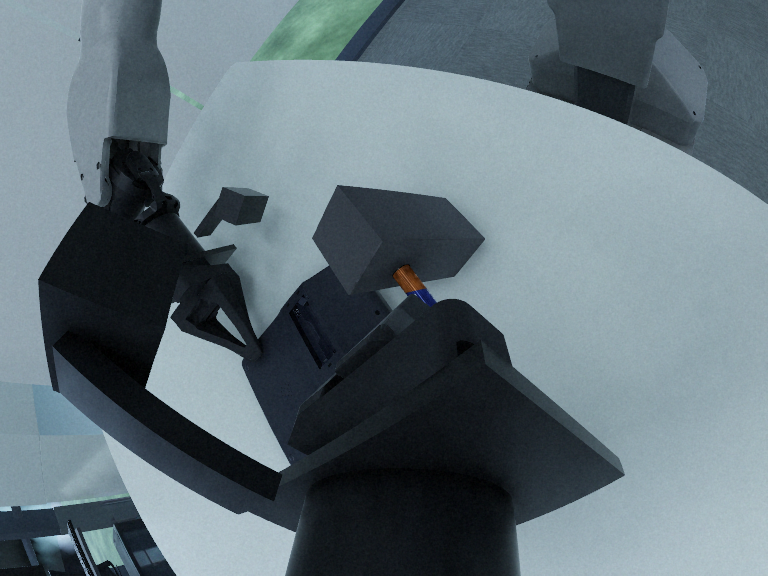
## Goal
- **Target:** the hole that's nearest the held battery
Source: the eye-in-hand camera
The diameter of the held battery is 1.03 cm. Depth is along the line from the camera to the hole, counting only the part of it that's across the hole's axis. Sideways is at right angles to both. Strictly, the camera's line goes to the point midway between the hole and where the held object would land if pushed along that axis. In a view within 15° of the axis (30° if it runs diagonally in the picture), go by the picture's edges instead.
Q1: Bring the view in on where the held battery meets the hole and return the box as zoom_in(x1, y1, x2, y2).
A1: zoom_in(360, 240, 460, 340)
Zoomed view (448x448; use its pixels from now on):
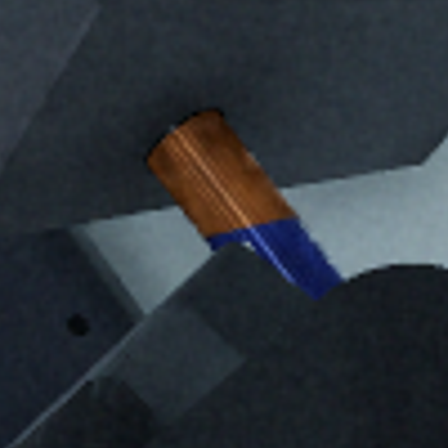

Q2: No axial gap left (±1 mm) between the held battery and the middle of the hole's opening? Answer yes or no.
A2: yes
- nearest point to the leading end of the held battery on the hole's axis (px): [187, 145]

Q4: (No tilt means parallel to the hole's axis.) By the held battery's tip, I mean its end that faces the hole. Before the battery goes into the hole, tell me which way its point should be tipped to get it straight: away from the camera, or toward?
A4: Away

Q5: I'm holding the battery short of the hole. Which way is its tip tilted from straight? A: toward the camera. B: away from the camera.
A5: A
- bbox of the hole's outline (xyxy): [144, 108, 224, 175]
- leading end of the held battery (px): [176, 129]
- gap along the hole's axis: 0.000 m
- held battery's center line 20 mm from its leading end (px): [280, 265]

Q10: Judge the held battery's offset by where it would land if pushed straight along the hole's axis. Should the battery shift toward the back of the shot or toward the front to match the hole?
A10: Toward the back

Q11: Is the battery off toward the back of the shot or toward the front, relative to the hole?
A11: Toward the front
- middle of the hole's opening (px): [184, 142]
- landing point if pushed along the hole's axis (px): [173, 126]
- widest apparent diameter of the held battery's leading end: 88 px
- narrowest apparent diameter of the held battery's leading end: 23 px
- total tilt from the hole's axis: 10 degrees
